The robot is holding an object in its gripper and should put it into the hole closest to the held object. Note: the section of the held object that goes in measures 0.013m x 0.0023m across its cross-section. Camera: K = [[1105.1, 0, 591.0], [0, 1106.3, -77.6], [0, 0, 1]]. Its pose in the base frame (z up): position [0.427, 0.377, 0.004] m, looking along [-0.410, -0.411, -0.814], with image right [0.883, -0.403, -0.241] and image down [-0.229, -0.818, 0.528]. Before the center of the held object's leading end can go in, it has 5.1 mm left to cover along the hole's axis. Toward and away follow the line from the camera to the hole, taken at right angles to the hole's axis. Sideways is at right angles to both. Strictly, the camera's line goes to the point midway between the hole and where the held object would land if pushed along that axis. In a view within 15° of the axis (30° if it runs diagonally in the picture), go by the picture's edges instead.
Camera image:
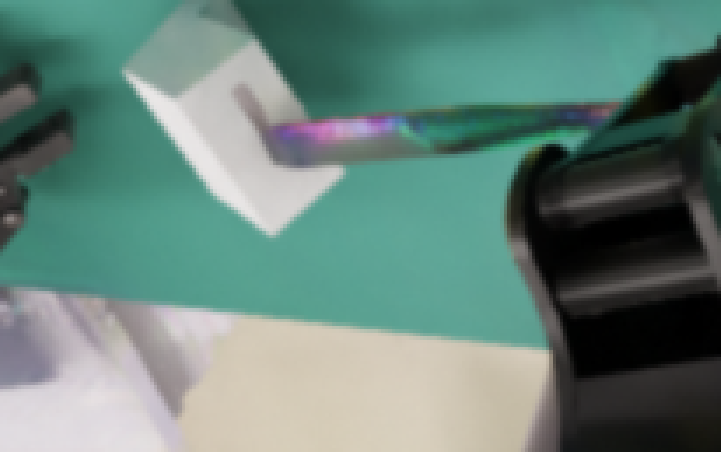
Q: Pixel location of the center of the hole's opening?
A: [251, 107]
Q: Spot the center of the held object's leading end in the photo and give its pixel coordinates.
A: [269, 147]
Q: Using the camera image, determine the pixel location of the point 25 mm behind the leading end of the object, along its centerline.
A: [329, 142]
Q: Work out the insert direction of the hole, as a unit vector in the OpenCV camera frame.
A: [-0.63, -0.08, 0.77]
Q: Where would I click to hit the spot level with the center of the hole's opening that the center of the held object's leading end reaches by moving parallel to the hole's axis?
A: [261, 143]
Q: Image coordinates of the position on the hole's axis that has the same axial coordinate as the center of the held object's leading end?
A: [259, 111]
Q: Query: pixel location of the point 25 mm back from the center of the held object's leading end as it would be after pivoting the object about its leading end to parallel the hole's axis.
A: [310, 171]
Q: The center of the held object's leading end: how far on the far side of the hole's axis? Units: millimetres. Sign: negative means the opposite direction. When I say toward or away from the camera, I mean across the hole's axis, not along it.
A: +8
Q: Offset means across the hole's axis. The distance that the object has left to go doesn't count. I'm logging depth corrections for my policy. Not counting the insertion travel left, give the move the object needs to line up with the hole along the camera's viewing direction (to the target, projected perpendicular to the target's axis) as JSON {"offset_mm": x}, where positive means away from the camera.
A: {"offset_mm": -8}
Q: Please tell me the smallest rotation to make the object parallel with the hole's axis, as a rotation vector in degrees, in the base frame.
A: [2, -19, -4]
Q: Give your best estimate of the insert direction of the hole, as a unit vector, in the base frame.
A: [-0.86, 0.00, -0.52]
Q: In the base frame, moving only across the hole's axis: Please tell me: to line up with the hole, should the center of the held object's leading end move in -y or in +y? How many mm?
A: 10 mm +y
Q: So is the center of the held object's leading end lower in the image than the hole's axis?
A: Yes
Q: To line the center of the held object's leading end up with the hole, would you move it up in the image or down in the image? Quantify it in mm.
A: 7 mm up
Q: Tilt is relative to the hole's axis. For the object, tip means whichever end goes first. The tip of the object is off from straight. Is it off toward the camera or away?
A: toward
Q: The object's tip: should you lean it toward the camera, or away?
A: away
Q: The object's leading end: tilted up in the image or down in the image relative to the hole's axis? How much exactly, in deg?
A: 20° down
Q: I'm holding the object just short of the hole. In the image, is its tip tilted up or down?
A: Down
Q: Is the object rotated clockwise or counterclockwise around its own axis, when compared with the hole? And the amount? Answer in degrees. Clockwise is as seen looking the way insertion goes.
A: 12° clockwise
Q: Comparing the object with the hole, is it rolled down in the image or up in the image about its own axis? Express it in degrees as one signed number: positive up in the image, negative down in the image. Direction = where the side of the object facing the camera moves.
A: +12
